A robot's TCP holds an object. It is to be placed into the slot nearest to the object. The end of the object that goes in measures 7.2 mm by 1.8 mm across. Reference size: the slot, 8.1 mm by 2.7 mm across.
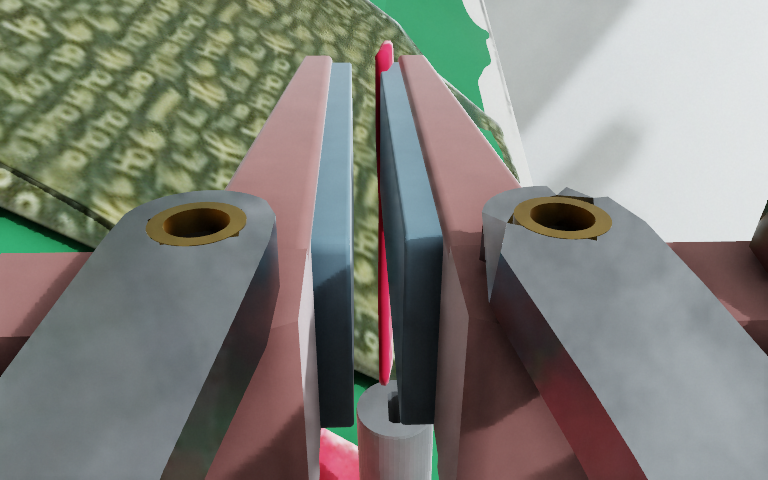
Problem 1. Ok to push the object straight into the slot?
Not yet. Swing the object's tail end 6° towards the camera, pivoting on its leading end. Roll it 12° counterclockwise, as seen from its tail end. Move the object 1.7 mm right and 4.6 mm towards the camera. Then guide it straight in.
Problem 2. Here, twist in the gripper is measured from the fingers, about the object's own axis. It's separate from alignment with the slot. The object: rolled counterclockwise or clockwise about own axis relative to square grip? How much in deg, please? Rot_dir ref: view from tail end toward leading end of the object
Clockwise, 13°
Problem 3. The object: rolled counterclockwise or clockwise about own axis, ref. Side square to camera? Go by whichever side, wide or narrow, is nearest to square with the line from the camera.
Clockwise
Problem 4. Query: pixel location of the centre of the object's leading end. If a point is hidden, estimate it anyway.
(385, 376)
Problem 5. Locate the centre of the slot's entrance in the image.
(395, 406)
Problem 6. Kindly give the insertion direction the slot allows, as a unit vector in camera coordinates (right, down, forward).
[0.01, 0.85, 0.53]
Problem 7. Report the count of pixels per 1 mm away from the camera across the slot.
3.9
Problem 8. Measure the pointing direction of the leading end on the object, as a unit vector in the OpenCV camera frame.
[0.00, 0.90, 0.44]
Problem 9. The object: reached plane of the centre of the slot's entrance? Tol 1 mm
No
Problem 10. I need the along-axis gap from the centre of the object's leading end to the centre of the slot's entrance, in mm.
3.3 mm
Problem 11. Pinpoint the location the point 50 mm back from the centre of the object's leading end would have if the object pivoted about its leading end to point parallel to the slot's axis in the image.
(382, 133)
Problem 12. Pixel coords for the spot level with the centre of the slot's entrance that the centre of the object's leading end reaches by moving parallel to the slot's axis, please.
(386, 389)
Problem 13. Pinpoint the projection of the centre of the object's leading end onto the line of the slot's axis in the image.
(395, 394)
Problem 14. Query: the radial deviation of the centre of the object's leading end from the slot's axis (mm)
4.9 mm
